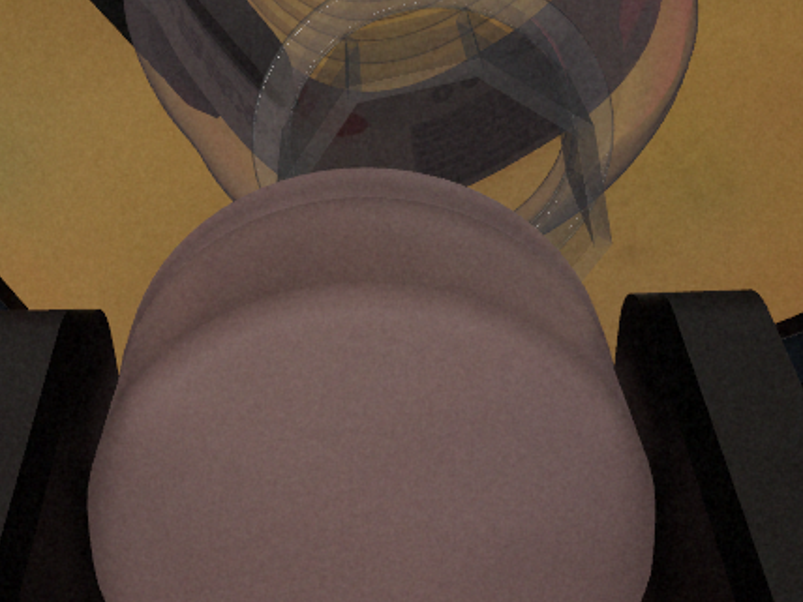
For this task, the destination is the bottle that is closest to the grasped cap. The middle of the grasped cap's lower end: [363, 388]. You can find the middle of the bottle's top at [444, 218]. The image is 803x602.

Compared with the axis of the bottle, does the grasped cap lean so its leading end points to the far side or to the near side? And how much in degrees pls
2° to the far side
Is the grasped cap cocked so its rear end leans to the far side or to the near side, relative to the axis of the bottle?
near side
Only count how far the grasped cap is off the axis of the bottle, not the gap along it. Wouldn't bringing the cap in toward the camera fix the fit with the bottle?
Yes
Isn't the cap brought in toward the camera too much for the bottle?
No
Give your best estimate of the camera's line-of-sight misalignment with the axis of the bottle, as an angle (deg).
26
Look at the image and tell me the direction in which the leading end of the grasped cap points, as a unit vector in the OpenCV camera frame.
[0.06, -0.39, 0.92]
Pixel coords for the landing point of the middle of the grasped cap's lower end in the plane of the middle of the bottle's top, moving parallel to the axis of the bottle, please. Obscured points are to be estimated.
[360, 260]
